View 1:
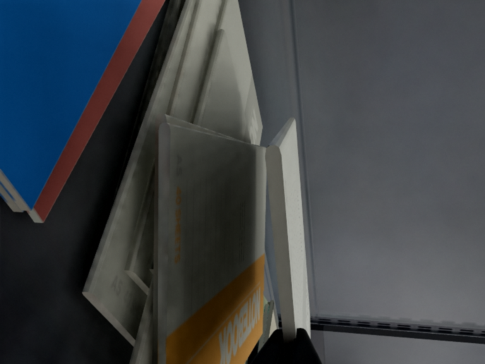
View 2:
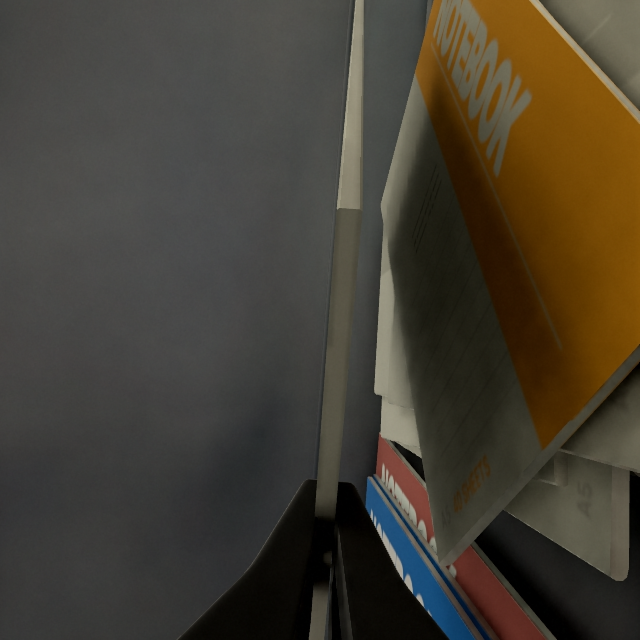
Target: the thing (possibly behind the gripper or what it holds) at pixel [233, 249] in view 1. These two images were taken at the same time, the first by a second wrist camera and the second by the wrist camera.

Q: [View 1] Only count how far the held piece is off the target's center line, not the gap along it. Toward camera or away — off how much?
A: 24.0 mm toward the camera.
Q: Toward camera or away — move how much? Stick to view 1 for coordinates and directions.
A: 24.0 mm away from the camera.
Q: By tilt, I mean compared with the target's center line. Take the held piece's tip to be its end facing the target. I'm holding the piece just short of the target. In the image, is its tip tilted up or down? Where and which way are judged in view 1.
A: Down
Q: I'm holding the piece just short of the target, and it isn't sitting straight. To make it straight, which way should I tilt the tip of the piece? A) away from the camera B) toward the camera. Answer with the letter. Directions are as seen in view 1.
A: A
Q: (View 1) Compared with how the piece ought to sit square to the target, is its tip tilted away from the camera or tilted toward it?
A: Toward it
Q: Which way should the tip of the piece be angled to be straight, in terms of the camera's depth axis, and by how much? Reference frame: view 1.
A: Away from the camera, 4°
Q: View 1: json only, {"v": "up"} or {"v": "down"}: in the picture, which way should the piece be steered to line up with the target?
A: {"v": "up"}
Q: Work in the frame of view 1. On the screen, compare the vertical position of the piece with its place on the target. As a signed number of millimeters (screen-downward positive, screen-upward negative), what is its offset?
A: +7.6 mm
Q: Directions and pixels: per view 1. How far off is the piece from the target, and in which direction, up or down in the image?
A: 7.6 mm down
